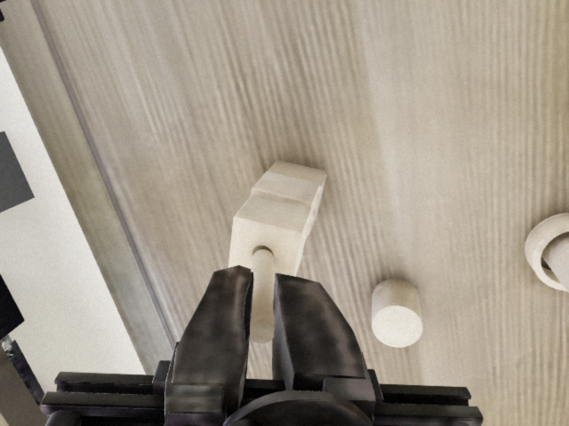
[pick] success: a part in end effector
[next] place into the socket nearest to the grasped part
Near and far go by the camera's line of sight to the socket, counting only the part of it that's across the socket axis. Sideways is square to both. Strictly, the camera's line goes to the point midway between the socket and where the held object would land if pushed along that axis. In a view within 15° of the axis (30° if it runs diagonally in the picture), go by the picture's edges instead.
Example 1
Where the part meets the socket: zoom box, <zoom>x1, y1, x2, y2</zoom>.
<zoom>200, 240, 300, 340</zoom>
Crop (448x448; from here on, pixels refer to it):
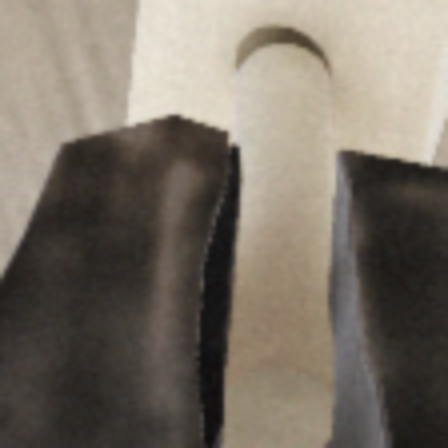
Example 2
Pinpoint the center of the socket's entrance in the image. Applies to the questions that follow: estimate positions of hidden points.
(282, 70)
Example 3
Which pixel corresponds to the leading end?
(282, 82)
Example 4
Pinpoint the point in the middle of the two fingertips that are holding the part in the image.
(281, 273)
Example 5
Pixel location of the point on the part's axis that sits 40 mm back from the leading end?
(277, 358)
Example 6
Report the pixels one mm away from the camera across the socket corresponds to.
9.0
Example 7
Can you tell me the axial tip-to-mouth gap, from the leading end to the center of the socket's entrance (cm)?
0.26 cm
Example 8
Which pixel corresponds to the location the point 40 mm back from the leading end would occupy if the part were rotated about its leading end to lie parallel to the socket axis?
(139, 348)
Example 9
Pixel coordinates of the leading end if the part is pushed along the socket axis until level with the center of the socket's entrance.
(289, 69)
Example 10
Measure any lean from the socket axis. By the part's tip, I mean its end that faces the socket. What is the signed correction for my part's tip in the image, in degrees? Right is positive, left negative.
13.2°
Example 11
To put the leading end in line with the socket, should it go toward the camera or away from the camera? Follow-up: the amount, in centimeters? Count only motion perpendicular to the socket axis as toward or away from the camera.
away, 0.05 cm
